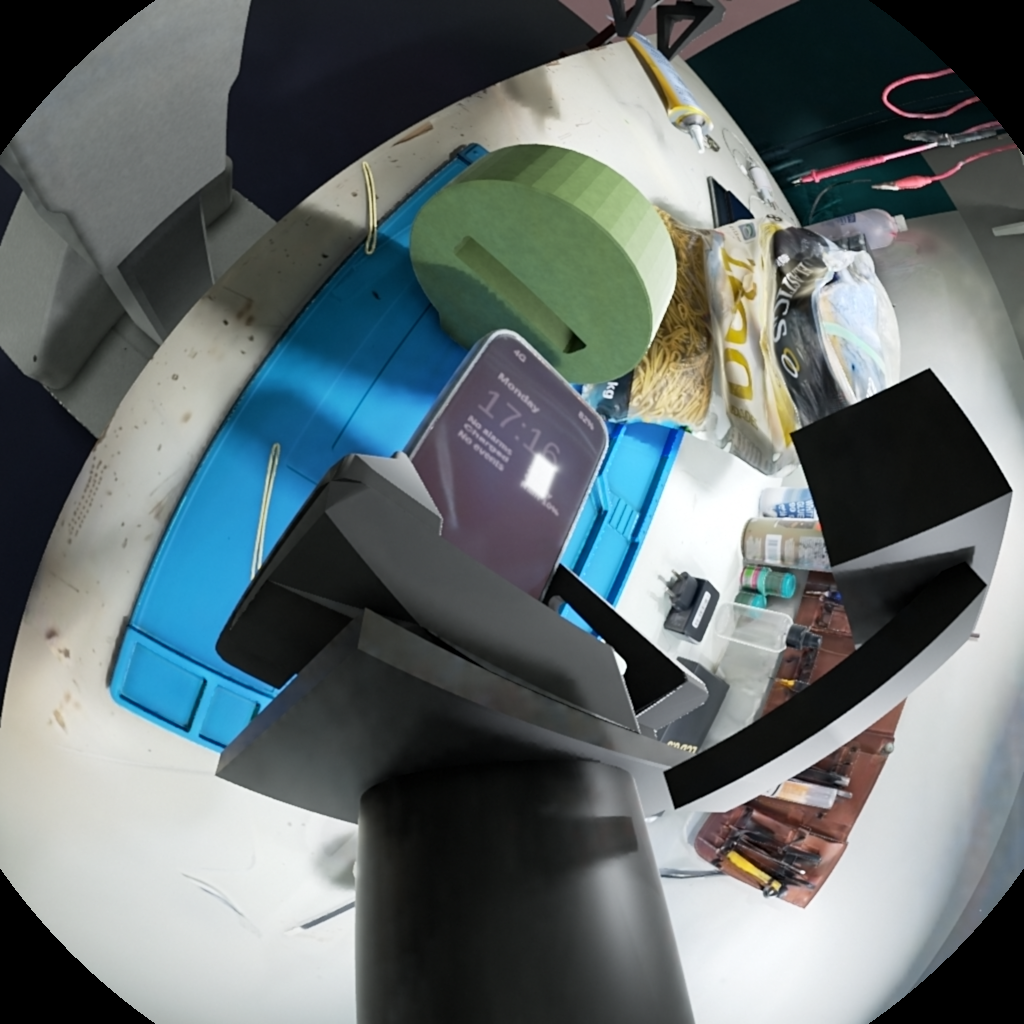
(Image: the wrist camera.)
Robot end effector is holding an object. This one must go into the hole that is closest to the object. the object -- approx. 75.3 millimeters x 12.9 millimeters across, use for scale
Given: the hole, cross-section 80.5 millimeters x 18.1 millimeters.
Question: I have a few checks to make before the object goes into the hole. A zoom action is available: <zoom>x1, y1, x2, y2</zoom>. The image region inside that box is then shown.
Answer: <zoom>350, 140, 830, 620</zoom>
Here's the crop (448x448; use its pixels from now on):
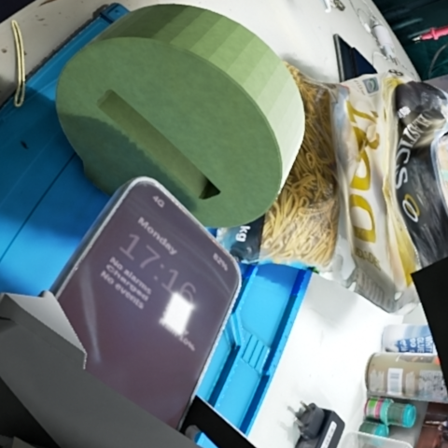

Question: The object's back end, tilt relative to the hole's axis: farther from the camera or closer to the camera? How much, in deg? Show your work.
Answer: If it were straight, the object would be seen about 58° from end-on
It's seen about 51° from end-on
Its back end leans 58 - 51 = 7° closer to the camera, so its leading end points farther from the camera
Final answer: 7 degrees closer

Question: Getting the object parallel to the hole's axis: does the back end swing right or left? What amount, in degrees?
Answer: 0 degrees
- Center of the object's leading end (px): (191, 224)
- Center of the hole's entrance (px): (159, 147)
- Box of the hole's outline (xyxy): [93, 87, 222, 201]
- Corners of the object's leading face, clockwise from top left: (137, 184), (153, 174), (240, 262), (223, 267)
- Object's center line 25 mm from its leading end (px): (170, 262)
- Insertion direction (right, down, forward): [0.46, -0.86, 0.24]
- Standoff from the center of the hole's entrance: 32.7 mm
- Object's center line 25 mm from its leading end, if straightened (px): (168, 264)
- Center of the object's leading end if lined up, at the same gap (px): (128, 190)
